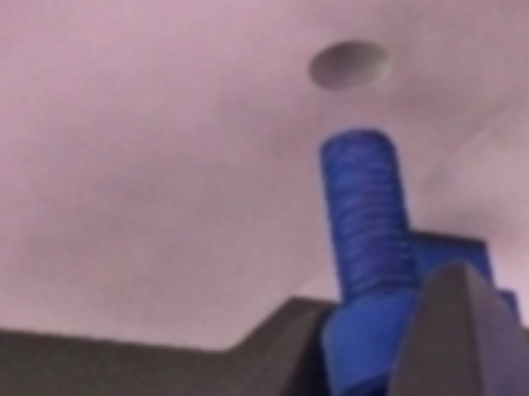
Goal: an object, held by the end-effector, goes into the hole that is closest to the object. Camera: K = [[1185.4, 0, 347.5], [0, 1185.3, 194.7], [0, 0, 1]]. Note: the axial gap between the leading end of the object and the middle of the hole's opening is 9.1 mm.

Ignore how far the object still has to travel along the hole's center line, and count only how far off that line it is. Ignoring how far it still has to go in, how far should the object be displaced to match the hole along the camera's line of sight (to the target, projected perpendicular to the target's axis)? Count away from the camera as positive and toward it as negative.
-2.4 mm
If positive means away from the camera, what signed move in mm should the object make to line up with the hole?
-2.4 mm
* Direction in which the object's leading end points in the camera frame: [-0.15, -0.85, 0.50]
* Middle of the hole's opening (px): (350, 67)
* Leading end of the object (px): (357, 149)
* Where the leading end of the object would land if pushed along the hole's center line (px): (345, 81)
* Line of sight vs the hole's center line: 54.4°
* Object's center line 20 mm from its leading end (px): (387, 317)
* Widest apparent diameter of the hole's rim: 82 px
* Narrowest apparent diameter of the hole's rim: 48 px
